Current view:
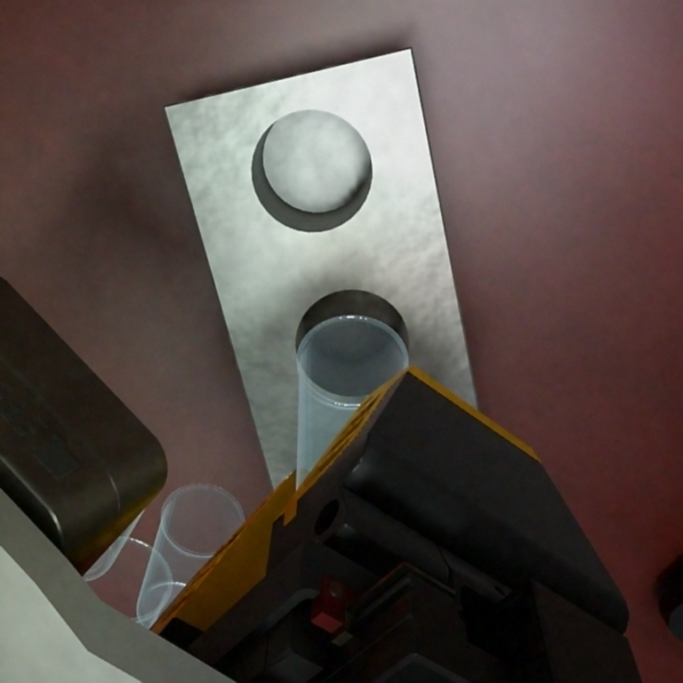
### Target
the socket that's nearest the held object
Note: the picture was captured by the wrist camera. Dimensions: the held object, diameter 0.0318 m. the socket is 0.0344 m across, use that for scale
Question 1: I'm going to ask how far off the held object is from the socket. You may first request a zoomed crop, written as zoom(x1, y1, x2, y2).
zoom(240, 200, 470, 430)
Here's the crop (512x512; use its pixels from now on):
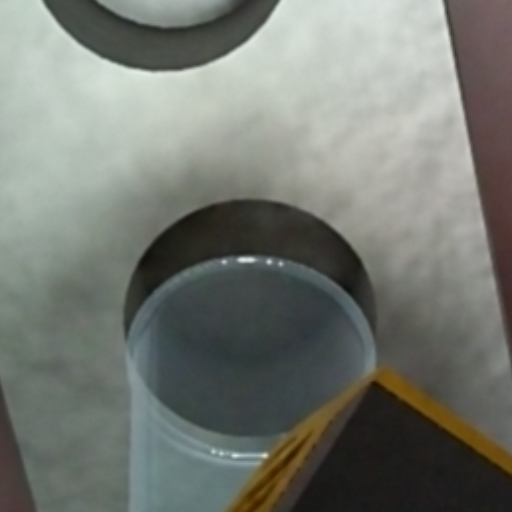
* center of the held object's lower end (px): [250, 359]
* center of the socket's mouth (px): [250, 320]
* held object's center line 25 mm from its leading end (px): [246, 481]
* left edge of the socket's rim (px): [123, 321]
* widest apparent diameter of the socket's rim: 254 px
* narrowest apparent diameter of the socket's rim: 237 px
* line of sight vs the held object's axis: 35 degrees
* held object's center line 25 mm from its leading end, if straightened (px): [251, 436]
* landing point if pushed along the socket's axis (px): [250, 319]
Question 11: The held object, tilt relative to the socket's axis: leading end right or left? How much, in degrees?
right, 1 degree
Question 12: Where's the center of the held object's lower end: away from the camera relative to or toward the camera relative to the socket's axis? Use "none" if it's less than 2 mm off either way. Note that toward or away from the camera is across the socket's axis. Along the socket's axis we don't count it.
none
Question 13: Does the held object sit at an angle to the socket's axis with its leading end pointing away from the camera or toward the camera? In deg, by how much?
toward, 14 degrees
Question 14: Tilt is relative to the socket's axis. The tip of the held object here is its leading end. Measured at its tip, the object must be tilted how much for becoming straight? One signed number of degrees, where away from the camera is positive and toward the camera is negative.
+14°
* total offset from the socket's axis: 0.2 mm
